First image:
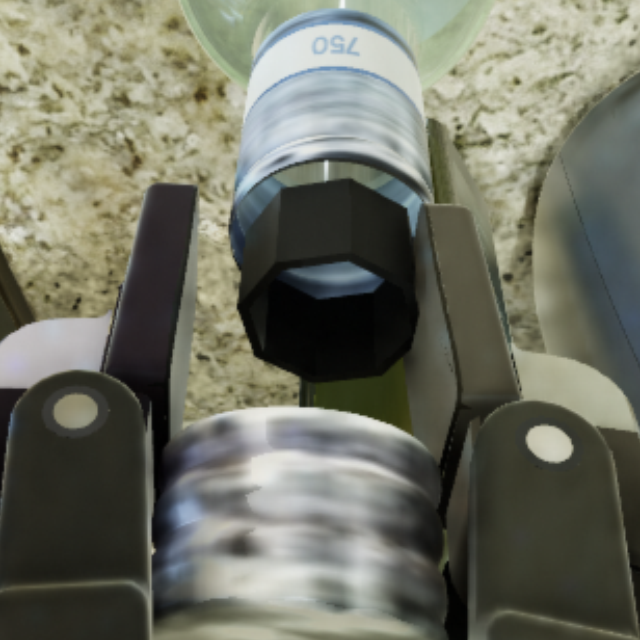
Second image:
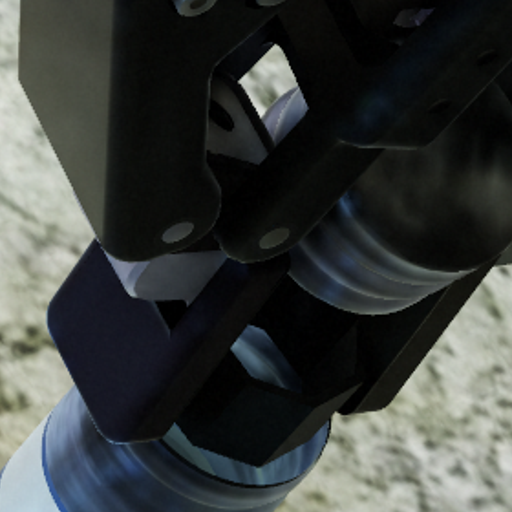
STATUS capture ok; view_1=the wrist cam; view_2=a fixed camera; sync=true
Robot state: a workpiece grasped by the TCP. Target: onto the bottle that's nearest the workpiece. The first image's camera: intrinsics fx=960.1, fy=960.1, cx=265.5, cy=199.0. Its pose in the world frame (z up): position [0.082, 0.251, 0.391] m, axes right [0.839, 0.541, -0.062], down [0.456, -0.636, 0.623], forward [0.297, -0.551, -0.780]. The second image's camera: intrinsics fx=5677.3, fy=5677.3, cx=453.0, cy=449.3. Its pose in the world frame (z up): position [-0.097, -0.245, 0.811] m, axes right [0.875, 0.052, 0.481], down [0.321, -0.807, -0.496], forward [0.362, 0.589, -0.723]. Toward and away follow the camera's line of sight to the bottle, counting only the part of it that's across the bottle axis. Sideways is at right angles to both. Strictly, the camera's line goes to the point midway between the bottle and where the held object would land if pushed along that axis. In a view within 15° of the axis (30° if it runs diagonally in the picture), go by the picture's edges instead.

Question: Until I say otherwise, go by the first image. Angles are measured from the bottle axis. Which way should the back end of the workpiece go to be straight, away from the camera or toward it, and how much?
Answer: Toward the camera, 13 degrees.
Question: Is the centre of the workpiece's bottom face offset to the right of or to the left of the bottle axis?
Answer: left
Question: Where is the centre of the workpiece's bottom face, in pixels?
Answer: [299, 466]
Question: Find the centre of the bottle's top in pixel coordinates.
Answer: [331, 321]
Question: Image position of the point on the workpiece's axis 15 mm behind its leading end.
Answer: [293, 614]
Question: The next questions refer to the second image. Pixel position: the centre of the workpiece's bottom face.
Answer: [347, 199]
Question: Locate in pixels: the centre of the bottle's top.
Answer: [285, 321]
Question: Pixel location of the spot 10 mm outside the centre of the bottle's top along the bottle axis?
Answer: [323, 279]
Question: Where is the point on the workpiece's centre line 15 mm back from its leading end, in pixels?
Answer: [417, 158]
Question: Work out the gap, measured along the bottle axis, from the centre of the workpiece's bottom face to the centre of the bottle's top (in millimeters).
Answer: 24.5 mm
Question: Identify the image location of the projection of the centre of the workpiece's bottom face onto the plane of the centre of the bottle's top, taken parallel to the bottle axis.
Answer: [254, 304]
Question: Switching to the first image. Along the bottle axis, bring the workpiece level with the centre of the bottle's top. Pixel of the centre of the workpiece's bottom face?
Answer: [306, 303]
